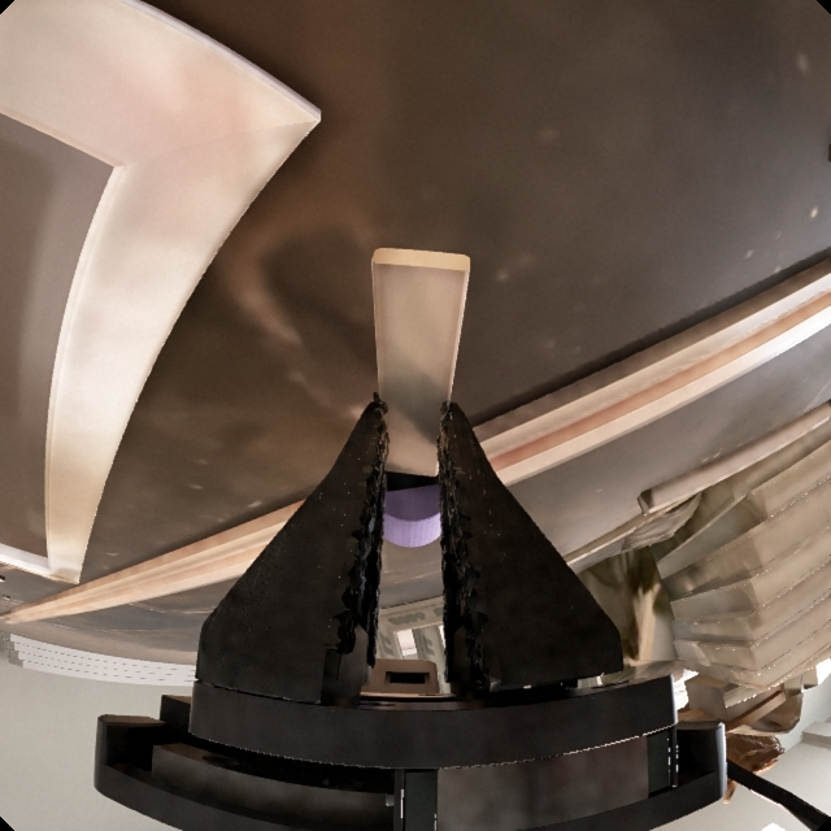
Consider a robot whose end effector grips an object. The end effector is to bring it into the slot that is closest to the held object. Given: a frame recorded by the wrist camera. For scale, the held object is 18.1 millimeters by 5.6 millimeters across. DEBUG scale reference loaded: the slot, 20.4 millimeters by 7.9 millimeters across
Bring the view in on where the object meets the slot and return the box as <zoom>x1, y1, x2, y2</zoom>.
<zoom>300, 330, 500, 530</zoom>
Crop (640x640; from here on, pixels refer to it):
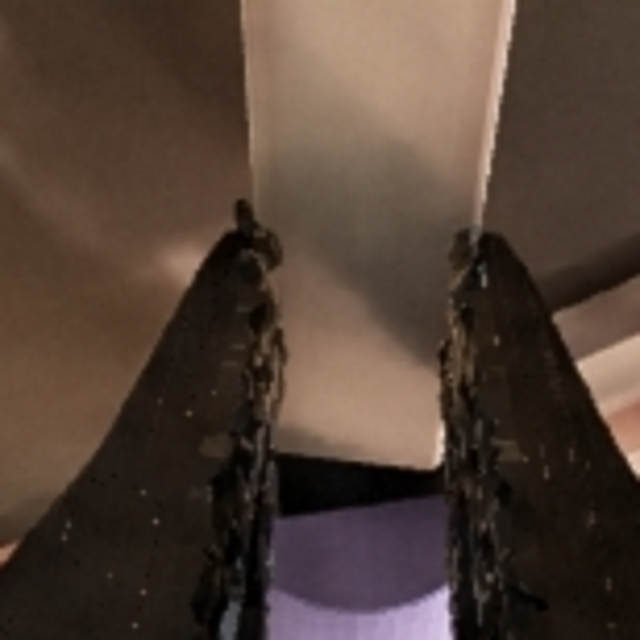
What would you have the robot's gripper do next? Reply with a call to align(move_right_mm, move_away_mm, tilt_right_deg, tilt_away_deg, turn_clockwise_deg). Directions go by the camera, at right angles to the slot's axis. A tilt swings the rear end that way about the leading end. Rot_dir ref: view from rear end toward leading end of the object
align(0.4, -0.3, 0, 0, -17)
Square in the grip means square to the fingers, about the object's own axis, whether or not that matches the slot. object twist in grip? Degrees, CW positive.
+6°
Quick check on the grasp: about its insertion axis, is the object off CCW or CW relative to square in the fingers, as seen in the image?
CW
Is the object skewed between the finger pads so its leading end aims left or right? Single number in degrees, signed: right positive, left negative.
-1
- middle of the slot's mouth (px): [360, 473]
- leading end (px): [358, 437]
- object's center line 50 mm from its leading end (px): [372, 122]
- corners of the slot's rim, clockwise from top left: [265, 455], [441, 429], [455, 490], [275, 517]
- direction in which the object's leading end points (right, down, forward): [-0.03, 0.58, 0.82]
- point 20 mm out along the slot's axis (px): [364, 382]
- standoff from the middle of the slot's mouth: 8.0 mm
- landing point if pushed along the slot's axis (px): [356, 471]
